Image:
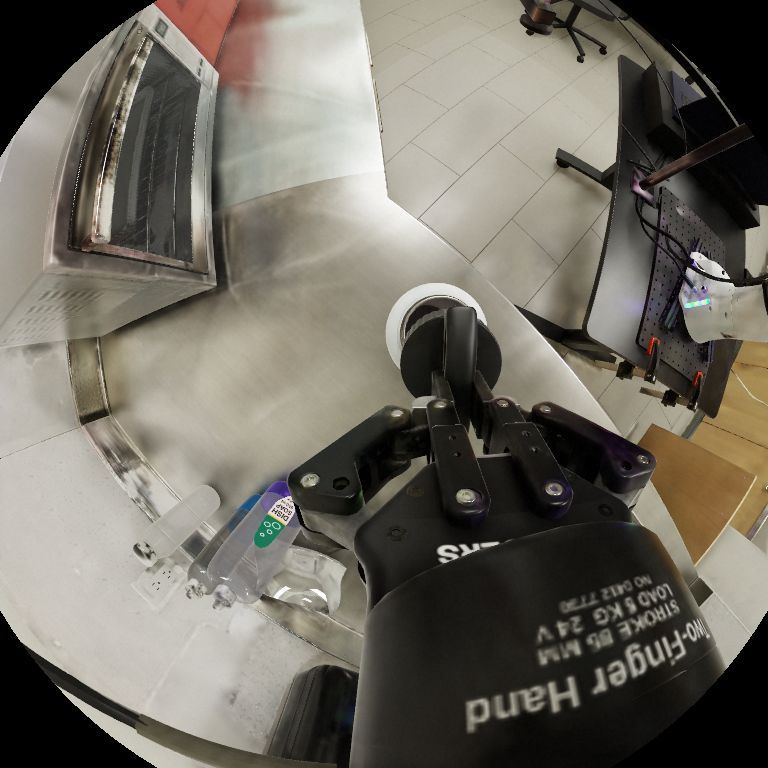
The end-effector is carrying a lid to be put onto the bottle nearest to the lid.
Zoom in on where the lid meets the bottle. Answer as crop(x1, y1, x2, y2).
crop(330, 230, 560, 460)
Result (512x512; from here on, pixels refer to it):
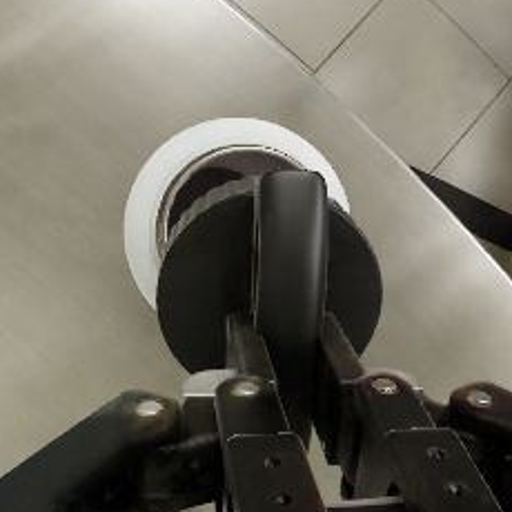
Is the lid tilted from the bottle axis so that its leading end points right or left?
right
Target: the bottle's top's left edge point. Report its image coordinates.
[159, 232]
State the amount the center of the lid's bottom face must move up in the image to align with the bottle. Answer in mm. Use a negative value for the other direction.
+14.5
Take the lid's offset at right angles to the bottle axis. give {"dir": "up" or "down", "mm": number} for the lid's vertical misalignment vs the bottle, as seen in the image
{"dir": "down", "mm": 14.5}
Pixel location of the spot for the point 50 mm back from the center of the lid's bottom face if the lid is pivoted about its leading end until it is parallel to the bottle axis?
[290, 296]
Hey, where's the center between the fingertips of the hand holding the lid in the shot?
[277, 347]
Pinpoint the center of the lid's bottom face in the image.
[265, 279]
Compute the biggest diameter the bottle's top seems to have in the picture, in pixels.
176 px
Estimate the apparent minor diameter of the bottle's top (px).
172 px
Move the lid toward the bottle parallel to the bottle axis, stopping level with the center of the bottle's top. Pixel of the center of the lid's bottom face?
[261, 276]
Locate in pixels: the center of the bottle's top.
[248, 233]
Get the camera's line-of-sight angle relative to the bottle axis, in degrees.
6 deg
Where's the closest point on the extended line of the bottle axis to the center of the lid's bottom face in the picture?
[252, 233]
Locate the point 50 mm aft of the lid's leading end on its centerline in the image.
[282, 347]
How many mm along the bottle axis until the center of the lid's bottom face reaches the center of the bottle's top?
Unclear when looking along the axis: probably 0 to 23 mm. A side view would help.
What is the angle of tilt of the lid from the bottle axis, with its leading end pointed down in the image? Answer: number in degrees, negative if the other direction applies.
-15
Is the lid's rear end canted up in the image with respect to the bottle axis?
no
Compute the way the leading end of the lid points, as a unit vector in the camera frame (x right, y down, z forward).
[0.11, -0.43, 0.90]
